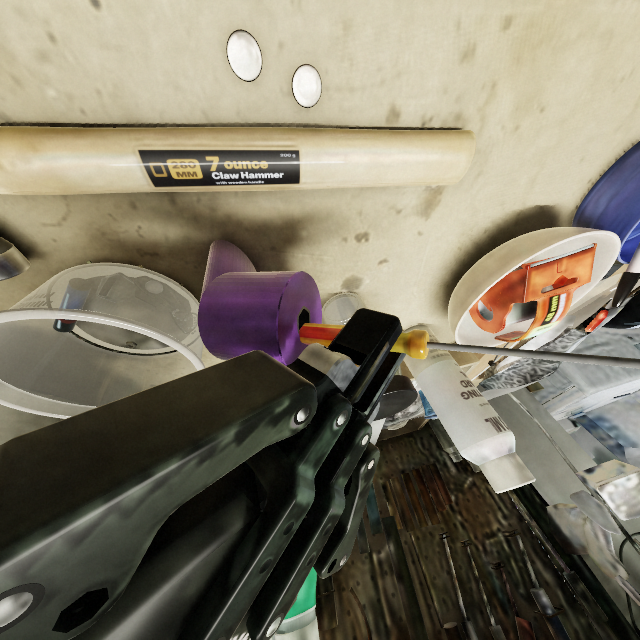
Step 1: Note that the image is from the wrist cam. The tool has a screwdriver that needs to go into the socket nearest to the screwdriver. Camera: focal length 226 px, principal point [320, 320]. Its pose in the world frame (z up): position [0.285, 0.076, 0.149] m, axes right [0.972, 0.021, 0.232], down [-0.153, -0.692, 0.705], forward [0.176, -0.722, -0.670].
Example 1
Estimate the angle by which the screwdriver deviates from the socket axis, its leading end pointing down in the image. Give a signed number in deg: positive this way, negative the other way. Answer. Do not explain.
0.5
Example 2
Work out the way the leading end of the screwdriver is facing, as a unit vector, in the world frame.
[-0.68, -0.41, -0.60]
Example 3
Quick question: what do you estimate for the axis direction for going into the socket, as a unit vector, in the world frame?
[-0.83, -0.24, -0.51]
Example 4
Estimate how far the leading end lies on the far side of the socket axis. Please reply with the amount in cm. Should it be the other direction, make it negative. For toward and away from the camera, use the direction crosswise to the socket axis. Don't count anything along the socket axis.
-0.17
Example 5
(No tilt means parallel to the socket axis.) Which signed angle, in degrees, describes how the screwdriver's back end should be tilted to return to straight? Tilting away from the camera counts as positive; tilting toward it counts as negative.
+13.9°
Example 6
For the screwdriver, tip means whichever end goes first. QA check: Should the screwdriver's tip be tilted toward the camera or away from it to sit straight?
The tip should be tilted 13.9° toward the camera.
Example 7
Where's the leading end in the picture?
[304, 333]
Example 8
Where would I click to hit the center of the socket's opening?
[304, 321]
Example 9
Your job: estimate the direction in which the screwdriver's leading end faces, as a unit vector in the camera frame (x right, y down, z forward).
[-0.81, -0.04, 0.58]
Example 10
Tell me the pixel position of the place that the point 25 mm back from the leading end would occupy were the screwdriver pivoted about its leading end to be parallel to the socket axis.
[350, 337]
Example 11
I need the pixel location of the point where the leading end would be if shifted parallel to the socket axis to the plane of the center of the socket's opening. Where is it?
[301, 333]
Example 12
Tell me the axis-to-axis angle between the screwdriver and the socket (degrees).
13.9
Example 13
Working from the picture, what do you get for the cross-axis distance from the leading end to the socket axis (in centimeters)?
0.67
